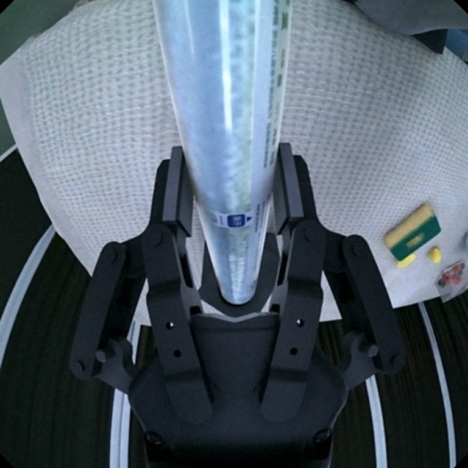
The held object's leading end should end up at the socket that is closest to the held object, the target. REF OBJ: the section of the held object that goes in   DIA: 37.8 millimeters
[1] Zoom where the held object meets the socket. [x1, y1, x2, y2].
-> [170, 210, 300, 340]
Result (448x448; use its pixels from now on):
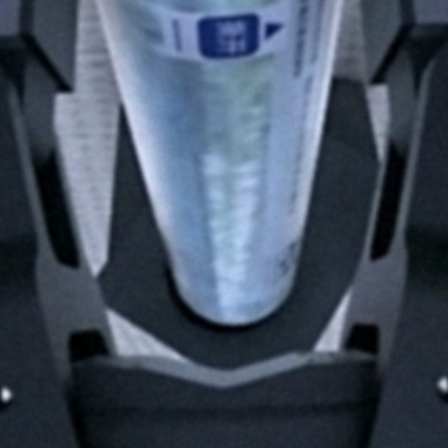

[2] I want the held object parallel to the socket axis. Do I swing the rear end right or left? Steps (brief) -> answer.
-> Leading end at (234, 267)
50 mm back along its center line: (231, 204)
If it were straight, that would be at (236, 234)
The difference has a component of 5.3 px left
At about 4.02 px/mm, that's 5.3 / 4.02 = 1.3 mm
Its rear end leans asin(1.3 / 50) = 1° that way, so its leading end points right
=> right

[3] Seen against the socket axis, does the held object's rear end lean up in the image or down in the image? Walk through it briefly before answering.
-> Leading end at (234, 267)
50 mm back along its center line: (231, 204)
If it were straight, that would be at (236, 234)
The difference has a component of 30.5 px up in the image
At about 3.9 px/mm, that's 30.5 / 3.9 = 7.8 mm
Its rear end leans asin(7.8 / 50) = 9° that way, so its leading end points down in the image
=> up

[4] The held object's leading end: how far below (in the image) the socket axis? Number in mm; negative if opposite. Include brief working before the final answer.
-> Leading end at (234, 267), socket at (226, 269)
Gap along the axis ≈ 3.5 mm
Pushed straight in, it lands at (234, 268)
Its miss has a component of 0.3 px up in the image
Scale that way ≈ 3.11 px/mm
Offset = 0.3 / 3.11 = 0.1 mm
=> -0.1

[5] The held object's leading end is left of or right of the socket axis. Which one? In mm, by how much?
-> right, 2.2 mm

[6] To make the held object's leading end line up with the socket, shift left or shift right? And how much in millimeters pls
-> left, 2.2 mm
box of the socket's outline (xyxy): [162, 206, 291, 333]
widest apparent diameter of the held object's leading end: 121 px
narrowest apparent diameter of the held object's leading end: 113 px
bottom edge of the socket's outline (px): (227, 333)
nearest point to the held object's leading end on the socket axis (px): (227, 267)
